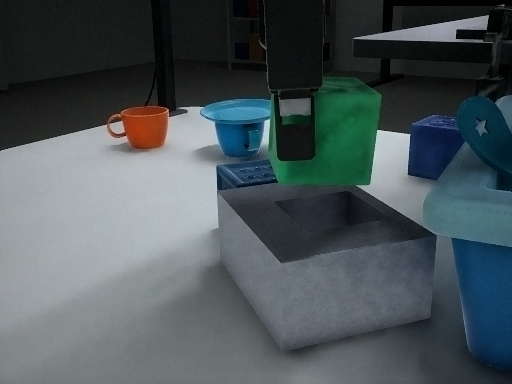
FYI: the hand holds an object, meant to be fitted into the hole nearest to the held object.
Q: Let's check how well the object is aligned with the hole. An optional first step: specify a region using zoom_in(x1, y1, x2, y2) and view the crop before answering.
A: zoom_in(190, 50, 430, 290)
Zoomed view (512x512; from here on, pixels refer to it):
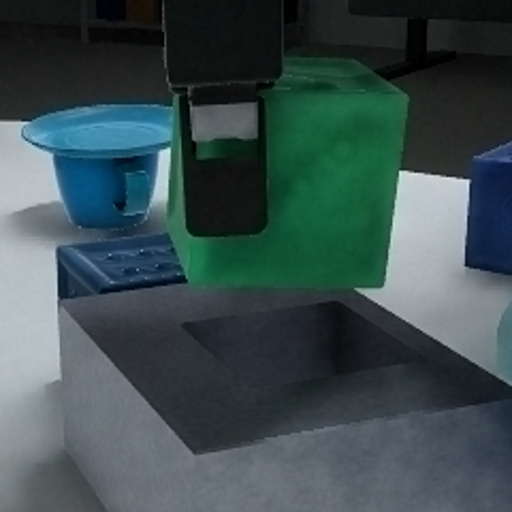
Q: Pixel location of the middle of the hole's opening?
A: (297, 340)
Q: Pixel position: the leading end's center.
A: (268, 257)
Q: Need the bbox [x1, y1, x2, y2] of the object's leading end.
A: [165, 227, 386, 291]
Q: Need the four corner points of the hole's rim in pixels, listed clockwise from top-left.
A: (177, 323), (337, 300), (429, 359), (250, 389)
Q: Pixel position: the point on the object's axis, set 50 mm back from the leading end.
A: (284, 84)
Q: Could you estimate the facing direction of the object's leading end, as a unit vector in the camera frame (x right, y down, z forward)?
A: [-0.05, 0.94, 0.35]
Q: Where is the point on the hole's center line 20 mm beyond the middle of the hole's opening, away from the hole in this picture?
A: (299, 276)
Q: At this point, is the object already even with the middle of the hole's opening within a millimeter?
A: no
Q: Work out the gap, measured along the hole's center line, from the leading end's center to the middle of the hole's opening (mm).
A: 26.0 mm
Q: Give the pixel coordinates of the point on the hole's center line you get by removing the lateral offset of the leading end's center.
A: (299, 256)
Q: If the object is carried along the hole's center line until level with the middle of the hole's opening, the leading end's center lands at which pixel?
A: (268, 341)
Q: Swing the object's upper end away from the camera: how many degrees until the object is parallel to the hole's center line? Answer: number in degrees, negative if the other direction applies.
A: 1
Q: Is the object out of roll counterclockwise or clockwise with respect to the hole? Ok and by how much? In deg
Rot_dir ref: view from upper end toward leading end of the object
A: clockwise, 14 deg
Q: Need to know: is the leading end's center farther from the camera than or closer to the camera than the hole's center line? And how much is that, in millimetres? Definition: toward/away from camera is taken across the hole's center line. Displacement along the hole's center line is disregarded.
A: closer, 1.2 mm
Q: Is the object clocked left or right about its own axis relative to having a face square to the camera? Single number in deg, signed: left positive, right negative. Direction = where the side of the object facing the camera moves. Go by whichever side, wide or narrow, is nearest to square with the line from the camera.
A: -12
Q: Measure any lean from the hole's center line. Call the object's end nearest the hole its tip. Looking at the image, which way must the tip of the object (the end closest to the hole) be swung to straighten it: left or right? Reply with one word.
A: right
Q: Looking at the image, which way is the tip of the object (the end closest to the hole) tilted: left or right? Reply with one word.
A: left
